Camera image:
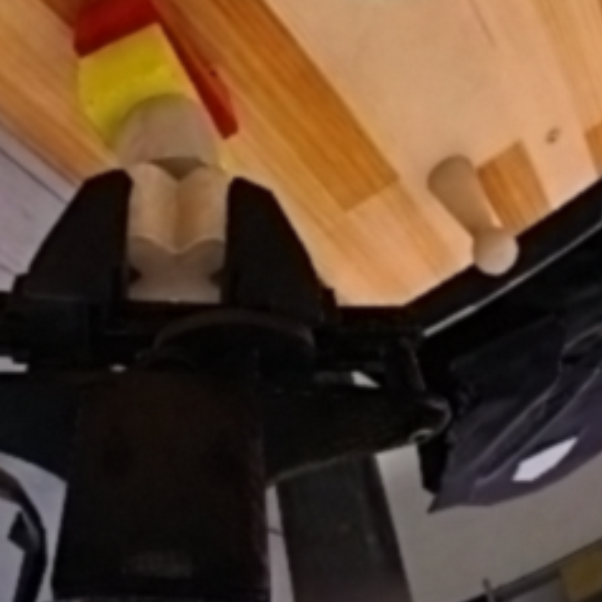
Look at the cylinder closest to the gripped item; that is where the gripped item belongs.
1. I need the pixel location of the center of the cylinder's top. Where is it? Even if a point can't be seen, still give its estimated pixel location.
(174, 198)
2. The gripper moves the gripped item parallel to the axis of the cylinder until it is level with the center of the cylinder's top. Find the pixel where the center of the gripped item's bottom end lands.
(176, 194)
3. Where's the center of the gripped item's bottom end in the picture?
(177, 204)
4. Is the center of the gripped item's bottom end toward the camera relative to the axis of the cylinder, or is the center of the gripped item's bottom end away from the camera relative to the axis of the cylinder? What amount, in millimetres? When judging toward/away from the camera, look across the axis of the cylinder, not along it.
Toward, 2 mm
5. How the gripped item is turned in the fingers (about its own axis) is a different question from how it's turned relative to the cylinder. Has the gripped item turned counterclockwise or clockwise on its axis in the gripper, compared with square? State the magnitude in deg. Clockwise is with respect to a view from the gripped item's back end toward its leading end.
Counterclockwise, 1°
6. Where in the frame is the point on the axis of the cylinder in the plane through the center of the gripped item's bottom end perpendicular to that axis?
(176, 209)
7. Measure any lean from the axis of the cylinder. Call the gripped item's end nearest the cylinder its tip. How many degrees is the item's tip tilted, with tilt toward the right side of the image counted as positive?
7°
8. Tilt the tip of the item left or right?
Left
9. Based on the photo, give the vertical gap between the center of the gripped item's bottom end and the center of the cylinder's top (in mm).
4 mm
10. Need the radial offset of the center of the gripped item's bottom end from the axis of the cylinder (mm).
2 mm
